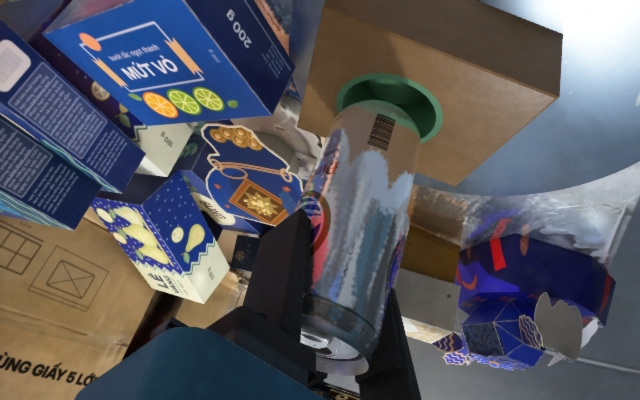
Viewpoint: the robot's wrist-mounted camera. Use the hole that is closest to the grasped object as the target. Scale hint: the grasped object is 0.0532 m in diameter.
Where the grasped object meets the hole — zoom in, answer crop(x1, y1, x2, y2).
crop(180, 20, 550, 390)
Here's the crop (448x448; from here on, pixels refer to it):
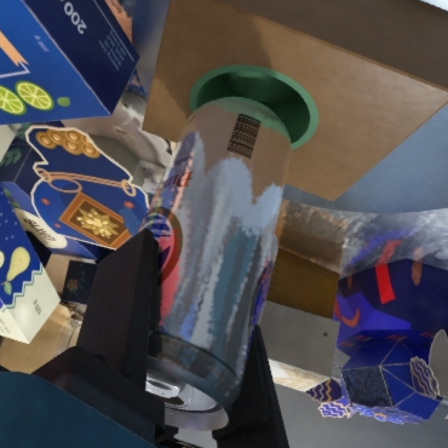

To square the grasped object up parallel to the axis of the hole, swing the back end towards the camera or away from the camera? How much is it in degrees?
12.1° away

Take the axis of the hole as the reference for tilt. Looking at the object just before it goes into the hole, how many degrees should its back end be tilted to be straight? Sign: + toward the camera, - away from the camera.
-12.1°

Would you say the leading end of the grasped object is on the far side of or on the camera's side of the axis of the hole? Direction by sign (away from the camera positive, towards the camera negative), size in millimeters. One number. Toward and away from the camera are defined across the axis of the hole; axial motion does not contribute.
9.0

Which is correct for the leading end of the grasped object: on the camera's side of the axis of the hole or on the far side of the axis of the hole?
Far side

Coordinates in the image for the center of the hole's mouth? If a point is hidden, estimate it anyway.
(251, 114)

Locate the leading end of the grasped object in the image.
(238, 135)

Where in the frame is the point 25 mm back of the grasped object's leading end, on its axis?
(227, 169)

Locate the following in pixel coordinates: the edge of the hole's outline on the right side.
(307, 129)

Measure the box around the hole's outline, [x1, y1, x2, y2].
[196, 71, 309, 149]

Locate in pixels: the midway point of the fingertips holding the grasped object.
(184, 298)

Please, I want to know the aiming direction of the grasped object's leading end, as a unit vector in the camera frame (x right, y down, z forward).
[0.29, -0.74, 0.60]

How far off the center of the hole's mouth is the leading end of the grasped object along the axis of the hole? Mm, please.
7.4 mm

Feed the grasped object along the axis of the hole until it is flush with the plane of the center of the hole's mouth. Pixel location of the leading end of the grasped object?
(242, 123)
